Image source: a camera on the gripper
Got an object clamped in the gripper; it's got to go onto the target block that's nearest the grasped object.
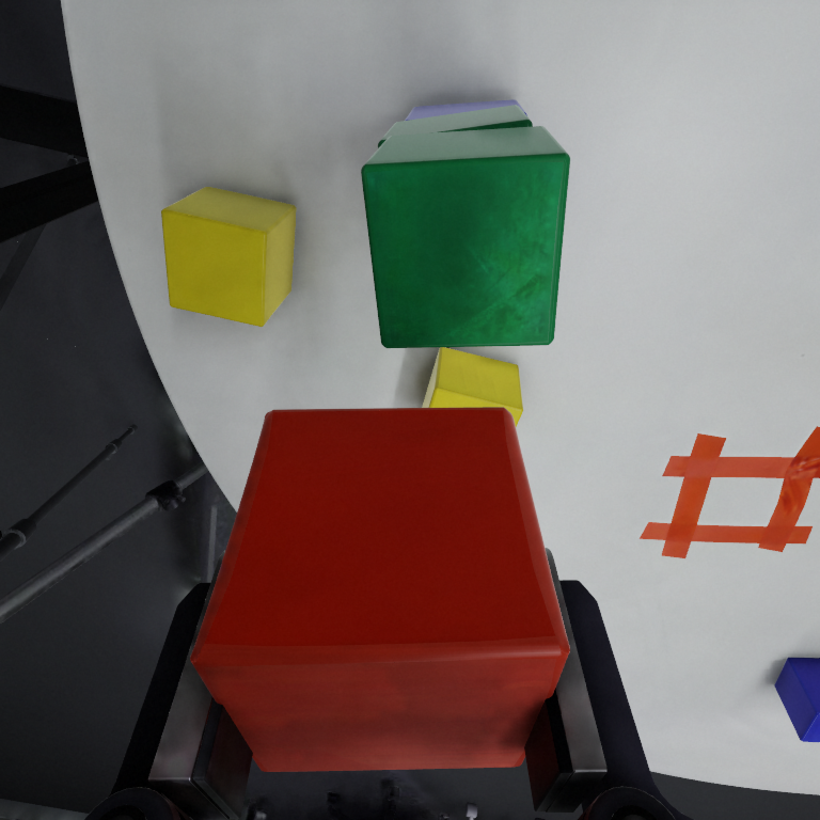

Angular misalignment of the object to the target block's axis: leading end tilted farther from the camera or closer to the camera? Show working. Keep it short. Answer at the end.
If it were straight, the object would be seen about 44° from end-on
It's seen about 49° from end-on
Its back end leans 49 - 44 = 5° farther from the camera, so its leading end points closer to the camera
So: closer
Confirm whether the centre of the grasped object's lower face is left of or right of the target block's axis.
left
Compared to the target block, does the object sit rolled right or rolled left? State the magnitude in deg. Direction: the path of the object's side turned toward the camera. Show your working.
Across its leading end, its midline runs from (284, 487) to (500, 485)
Matched to the target block, that would run from (285, 492) to (500, 479)
So it's rolled about 4° right
So: right, 4 degrees
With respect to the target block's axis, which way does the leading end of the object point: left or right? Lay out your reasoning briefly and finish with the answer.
Leading end at (392, 486)
50 mm back along its center line: (387, 727)
If it were straight, that would be at (351, 712)
The difference has a component of 36.7 px right
At about 6.42 px/mm, that's 36.7 / 6.42 = 5.7 mm
Its back end leans asin(5.7 / 50) = 7° that way, so its leading end points left
So: left
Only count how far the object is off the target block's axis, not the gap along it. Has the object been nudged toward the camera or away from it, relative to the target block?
Away from it
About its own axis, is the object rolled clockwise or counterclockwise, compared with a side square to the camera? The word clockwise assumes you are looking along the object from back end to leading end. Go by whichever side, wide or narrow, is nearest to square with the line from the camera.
counterclockwise
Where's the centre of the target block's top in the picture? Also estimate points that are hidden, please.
(464, 263)
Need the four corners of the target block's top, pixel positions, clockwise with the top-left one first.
(359, 165), (571, 152), (553, 347), (380, 350)
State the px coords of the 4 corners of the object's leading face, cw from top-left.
(263, 405), (513, 402), (490, 547), (299, 550)
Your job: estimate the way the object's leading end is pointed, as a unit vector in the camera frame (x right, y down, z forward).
[-0.01, -0.65, 0.76]
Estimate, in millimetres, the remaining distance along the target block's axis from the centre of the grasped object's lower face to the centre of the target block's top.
45.5 mm
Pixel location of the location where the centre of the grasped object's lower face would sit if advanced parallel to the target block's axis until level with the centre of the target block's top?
(410, 381)
